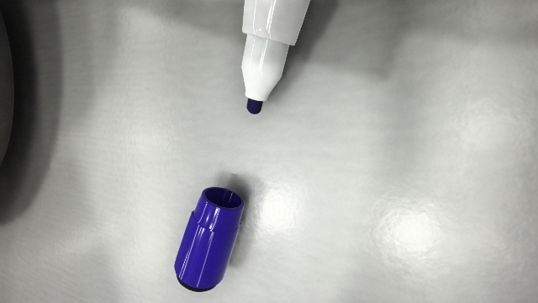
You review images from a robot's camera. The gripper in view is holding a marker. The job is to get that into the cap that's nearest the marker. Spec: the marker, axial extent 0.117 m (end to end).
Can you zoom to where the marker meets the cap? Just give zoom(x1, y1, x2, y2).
zoom(130, 0, 410, 280)
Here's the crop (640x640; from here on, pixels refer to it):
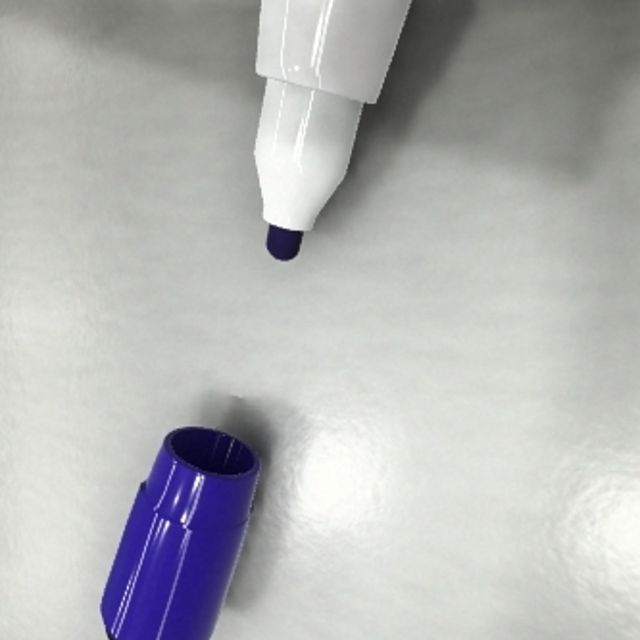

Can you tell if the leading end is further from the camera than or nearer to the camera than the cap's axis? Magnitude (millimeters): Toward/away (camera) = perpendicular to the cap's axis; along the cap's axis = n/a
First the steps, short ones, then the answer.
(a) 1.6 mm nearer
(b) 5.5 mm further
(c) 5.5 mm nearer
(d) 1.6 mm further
Leading end at (280, 258), cap at (213, 450)
Gap along the axis ≈ 29.5 mm
Pushed straight in, it lands at (218, 447)
Its miss has a component of 4.9 px further from the camera
Scale that way ≈ 3.13 px/mm
Offset = 4.9 / 3.13 = 1.6 mm
Answer: d

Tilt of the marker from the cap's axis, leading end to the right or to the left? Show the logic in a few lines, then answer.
Leading end at (280, 258)
20 mm back along its center line: (314, 103)
If it were straight, that would be at (330, 109)
The difference has a component of 16.9 px to the left
At about 8.07 px/mm, that's 16.9 / 8.07 = 2.1 mm
Its back end leans asin(2.1 / 20) = 6° that way, so its leading end points to the right
Answer: Right

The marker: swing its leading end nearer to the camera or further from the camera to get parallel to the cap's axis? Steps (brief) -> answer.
If it were straight, the marker would be seen about 82° from end-on
It's seen about 73° from end-on
Its back end leans 82 - 73 = 9° nearer to the camera, so its leading end points further from the camera
Answer: Nearer
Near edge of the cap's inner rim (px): (206, 471)
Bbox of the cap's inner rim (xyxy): [171, 429, 254, 474]
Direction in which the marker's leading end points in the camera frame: [-0.23, 0.89, 0.41]
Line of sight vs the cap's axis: 63°
